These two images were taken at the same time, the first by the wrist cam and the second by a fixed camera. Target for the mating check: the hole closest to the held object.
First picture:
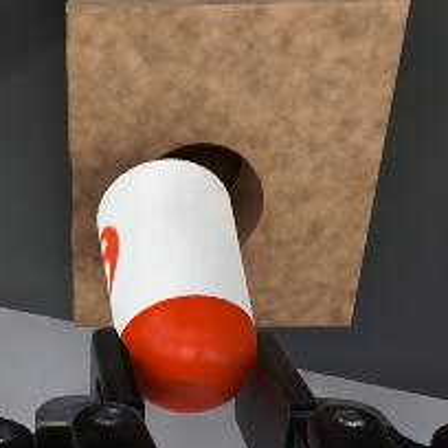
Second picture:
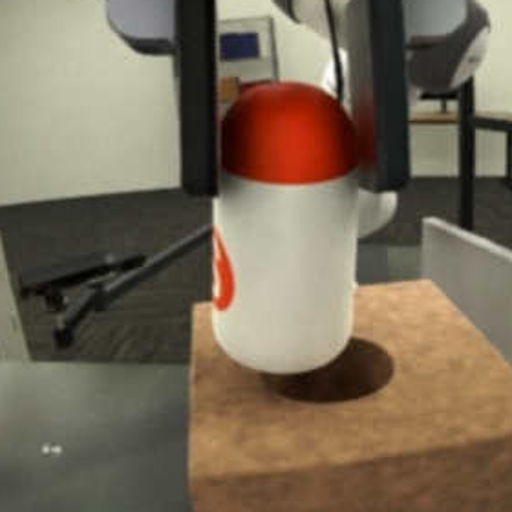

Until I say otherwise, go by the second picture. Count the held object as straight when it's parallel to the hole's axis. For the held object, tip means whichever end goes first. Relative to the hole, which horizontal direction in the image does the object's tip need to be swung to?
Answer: Right
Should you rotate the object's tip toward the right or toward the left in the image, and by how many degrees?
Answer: Toward the right, 5°
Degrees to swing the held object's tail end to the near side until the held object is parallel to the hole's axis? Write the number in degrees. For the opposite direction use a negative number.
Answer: -14
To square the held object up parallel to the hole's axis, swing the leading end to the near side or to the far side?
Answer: near side
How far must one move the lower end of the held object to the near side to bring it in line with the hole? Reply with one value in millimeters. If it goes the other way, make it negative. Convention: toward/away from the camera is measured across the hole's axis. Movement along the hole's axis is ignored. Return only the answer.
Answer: +1.5
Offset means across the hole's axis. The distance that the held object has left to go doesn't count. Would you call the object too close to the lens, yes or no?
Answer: No
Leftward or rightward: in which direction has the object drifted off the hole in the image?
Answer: Leftward
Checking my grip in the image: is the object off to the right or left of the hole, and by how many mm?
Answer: Left, 10.5 mm
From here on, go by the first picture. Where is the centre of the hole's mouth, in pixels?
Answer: [197, 206]
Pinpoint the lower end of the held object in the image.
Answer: [162, 210]
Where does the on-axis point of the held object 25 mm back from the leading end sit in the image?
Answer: [174, 276]
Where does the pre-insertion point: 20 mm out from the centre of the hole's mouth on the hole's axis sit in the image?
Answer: [206, 237]
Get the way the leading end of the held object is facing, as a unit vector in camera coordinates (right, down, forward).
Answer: [-0.02, -0.71, 0.70]
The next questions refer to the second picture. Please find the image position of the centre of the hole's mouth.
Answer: [326, 365]
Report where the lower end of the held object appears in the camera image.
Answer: [282, 330]
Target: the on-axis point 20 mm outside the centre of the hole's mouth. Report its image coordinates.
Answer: [323, 291]
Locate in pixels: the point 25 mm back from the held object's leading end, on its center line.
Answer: [284, 243]
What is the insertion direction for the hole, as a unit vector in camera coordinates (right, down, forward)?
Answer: [0.10, 0.90, 0.42]
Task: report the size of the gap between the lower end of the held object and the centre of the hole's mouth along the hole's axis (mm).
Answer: 9.4 mm
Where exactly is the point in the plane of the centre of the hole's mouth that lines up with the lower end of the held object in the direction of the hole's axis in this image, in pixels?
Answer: [284, 364]
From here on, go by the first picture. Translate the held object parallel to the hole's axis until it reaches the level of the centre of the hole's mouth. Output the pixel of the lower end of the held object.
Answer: [159, 196]
